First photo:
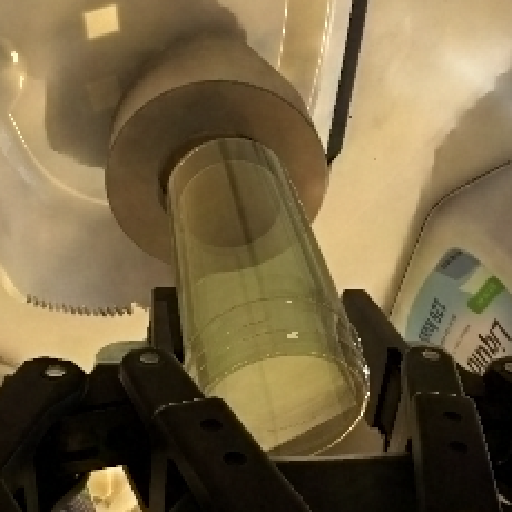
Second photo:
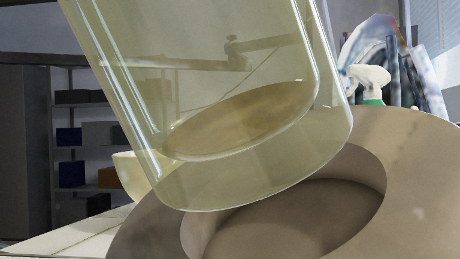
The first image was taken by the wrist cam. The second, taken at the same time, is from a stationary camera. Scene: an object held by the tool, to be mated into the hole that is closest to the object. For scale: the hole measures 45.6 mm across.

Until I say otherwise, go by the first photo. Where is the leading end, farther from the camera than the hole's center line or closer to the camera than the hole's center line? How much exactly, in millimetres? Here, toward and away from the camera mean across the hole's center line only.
closer, 2 mm

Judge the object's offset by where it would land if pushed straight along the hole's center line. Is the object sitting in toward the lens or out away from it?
in

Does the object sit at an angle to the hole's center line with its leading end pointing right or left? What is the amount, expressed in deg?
left, 4°

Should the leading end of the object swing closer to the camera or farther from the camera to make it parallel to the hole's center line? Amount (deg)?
closer, 1°

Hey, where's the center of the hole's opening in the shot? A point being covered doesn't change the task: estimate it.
(217, 185)

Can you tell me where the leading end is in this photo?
(228, 192)

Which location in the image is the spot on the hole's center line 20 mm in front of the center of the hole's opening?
(220, 215)

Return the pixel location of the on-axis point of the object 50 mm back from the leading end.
(249, 278)

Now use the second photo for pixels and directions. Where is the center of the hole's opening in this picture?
(277, 196)

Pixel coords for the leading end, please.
(253, 154)

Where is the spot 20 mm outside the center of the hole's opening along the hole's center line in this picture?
(245, 115)

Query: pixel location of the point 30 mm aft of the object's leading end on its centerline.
(199, 22)

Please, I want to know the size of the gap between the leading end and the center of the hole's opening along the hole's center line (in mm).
9 mm

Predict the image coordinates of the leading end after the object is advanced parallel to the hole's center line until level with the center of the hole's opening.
(267, 189)

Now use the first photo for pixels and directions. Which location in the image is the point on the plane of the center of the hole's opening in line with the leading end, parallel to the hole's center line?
(226, 179)
